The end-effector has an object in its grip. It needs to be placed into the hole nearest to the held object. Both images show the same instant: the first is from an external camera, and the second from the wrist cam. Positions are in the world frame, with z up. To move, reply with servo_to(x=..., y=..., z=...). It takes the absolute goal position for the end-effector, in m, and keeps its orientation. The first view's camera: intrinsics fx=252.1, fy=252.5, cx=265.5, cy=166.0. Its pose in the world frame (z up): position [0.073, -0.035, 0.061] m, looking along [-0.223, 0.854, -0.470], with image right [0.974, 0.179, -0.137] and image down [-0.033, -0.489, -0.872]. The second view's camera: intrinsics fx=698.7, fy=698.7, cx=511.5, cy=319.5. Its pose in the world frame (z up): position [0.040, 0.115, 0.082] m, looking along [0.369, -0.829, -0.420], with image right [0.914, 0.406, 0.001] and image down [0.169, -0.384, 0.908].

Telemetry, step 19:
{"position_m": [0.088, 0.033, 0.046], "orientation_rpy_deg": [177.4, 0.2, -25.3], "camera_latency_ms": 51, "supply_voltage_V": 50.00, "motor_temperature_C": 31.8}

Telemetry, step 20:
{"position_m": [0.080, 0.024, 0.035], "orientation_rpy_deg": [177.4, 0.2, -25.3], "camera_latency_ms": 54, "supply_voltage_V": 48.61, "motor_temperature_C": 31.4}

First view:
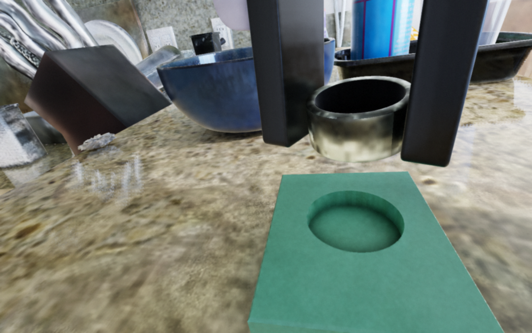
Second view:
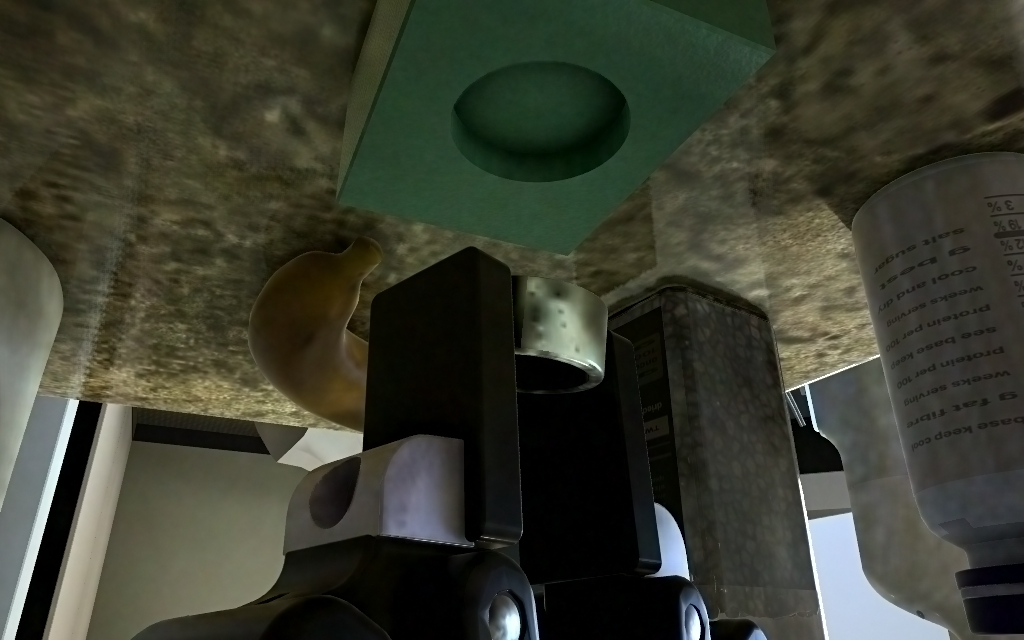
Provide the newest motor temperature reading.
31.4 C
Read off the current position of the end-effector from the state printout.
[0.080, 0.024, 0.035]
